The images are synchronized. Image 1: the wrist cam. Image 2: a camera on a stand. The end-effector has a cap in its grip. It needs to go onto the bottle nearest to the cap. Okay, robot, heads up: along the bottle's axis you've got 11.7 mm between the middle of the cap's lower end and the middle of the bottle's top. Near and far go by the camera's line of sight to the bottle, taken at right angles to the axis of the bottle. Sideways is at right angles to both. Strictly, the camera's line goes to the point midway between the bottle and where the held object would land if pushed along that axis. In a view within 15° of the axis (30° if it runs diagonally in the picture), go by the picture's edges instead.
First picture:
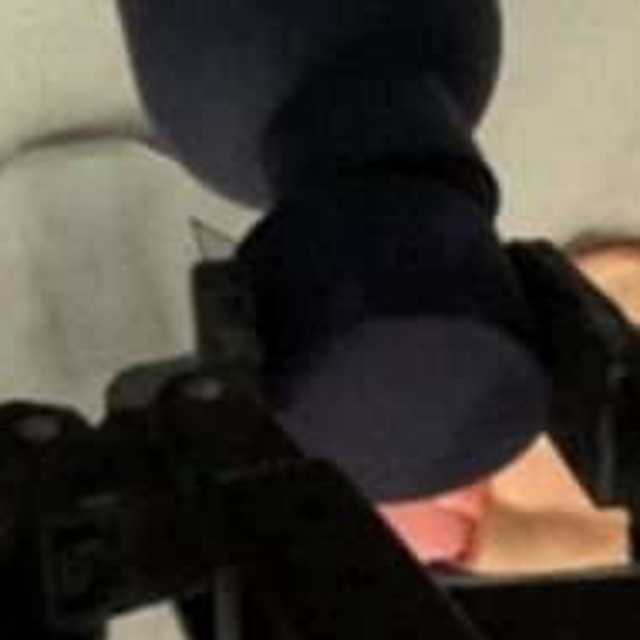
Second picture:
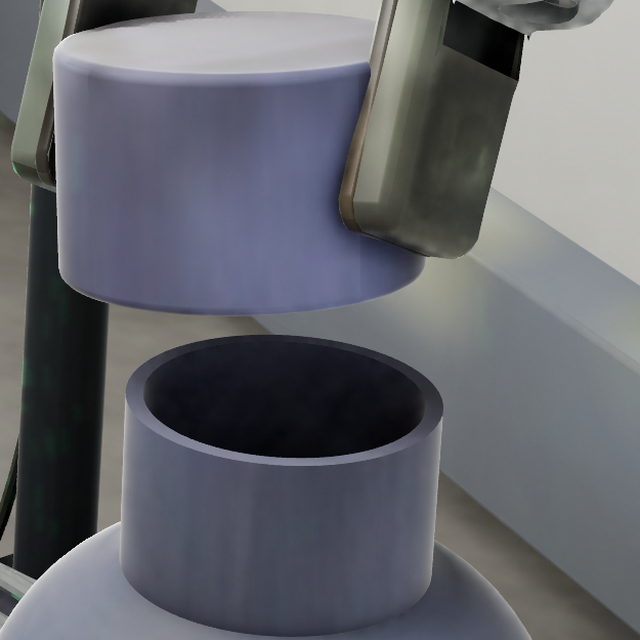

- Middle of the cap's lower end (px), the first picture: [362, 273]
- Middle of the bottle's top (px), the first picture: [393, 227]
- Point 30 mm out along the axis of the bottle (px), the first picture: [460, 379]
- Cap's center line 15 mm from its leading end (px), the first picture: [381, 349]
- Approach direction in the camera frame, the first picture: [-0.15, -0.66, 0.73]
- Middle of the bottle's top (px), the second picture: [284, 397]
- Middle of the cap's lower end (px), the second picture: [242, 272]
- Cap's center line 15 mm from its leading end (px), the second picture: [239, 145]
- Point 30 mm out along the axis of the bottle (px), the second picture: [297, 152]
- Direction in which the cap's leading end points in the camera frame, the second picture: [0.02, 0.98, 0.20]
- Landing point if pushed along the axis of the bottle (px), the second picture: [237, 364]
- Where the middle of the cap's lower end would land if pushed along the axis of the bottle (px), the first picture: [340, 218]
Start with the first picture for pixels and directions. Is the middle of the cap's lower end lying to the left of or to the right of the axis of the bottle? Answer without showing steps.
Left
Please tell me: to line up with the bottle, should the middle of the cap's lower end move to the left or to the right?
Right
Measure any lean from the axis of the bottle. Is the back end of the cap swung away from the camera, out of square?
No
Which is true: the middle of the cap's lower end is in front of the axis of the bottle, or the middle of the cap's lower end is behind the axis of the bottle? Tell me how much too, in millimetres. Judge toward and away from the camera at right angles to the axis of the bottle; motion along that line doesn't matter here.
7.1 mm in front
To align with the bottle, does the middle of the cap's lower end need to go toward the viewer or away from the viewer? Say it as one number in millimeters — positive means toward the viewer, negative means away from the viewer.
-7.1
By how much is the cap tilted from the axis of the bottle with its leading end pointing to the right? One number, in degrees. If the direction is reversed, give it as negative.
5
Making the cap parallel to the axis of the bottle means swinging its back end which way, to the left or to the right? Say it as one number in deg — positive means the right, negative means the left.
5
